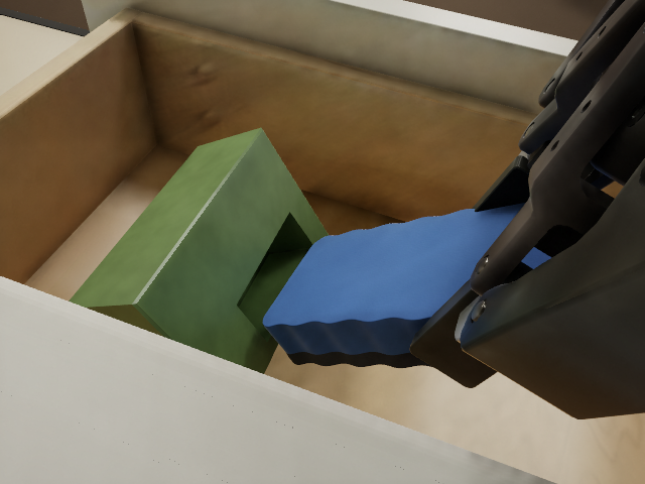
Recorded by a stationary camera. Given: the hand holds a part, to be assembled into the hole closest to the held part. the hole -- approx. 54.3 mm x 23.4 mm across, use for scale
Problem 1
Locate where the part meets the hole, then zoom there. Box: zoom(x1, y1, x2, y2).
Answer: zoom(170, 134, 520, 484)
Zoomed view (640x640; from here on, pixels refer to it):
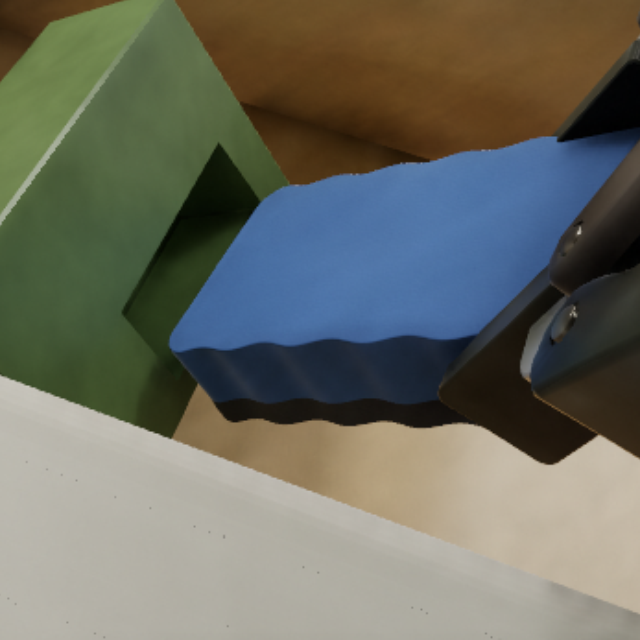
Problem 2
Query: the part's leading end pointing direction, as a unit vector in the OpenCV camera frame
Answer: [-0.74, 0.13, 0.66]
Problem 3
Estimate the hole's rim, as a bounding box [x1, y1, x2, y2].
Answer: [120, 139, 264, 381]
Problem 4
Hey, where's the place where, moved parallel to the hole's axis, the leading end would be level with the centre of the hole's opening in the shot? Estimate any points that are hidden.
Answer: (205, 301)
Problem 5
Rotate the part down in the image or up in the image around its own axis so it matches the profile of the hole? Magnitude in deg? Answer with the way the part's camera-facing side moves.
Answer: 4° down
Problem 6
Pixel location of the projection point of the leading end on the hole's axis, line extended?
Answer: (237, 251)
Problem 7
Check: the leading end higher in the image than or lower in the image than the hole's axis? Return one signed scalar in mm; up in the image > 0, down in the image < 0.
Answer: -10.7
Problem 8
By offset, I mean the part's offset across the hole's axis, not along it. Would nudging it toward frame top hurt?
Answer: No
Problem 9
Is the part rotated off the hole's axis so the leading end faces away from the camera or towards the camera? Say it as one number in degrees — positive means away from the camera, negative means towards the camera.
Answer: 8
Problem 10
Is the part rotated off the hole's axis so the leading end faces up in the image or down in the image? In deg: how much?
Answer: 1° down
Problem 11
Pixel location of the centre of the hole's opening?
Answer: (200, 254)
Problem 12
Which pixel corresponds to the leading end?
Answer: (242, 298)
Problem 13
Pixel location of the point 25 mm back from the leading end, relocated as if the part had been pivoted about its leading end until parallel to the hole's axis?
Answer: (338, 293)
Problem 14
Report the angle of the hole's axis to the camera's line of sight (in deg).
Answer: 51
